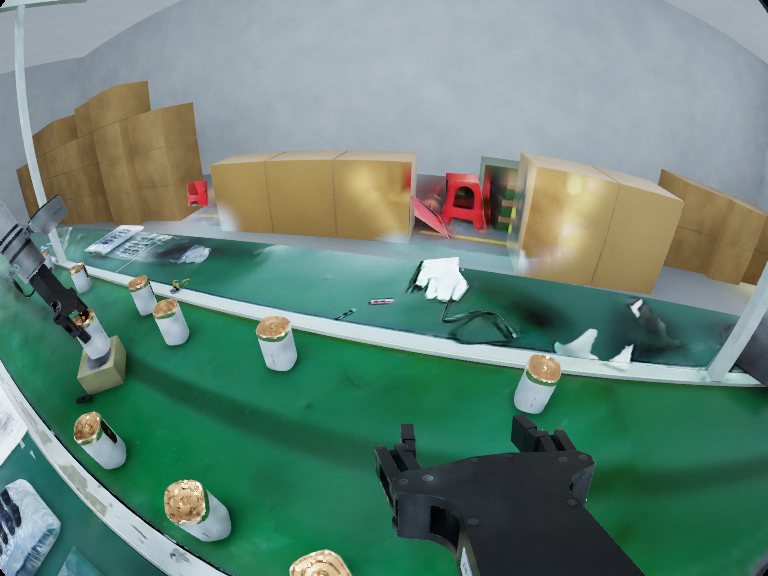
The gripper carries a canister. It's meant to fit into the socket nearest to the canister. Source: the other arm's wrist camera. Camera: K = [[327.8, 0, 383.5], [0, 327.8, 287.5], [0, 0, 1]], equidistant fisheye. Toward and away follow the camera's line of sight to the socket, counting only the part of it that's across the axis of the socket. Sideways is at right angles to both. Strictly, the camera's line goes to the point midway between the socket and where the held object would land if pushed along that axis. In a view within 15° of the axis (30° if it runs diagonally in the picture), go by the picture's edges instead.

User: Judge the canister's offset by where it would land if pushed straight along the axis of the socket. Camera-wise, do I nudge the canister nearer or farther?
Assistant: nearer

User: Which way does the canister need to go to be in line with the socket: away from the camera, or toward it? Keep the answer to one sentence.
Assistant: It needs to go toward the camera.

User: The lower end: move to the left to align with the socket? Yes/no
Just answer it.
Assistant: Yes

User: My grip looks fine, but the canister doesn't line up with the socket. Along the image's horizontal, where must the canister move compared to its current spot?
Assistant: To the left of it.

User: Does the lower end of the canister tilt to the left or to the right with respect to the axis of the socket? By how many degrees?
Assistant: Right, 2.1°

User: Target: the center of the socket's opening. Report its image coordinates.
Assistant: (98, 358)

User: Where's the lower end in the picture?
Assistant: (100, 349)

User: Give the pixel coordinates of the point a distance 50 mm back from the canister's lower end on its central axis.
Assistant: (87, 328)

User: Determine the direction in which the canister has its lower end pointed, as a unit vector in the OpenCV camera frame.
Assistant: [0.05, 0.83, 0.56]

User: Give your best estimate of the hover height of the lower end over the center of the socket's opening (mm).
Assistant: 1.8 mm

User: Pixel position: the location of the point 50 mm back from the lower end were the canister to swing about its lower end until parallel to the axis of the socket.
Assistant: (88, 328)

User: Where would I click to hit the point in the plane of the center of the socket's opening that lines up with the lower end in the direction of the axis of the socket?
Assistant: (101, 350)

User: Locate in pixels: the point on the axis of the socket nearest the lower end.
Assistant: (98, 357)
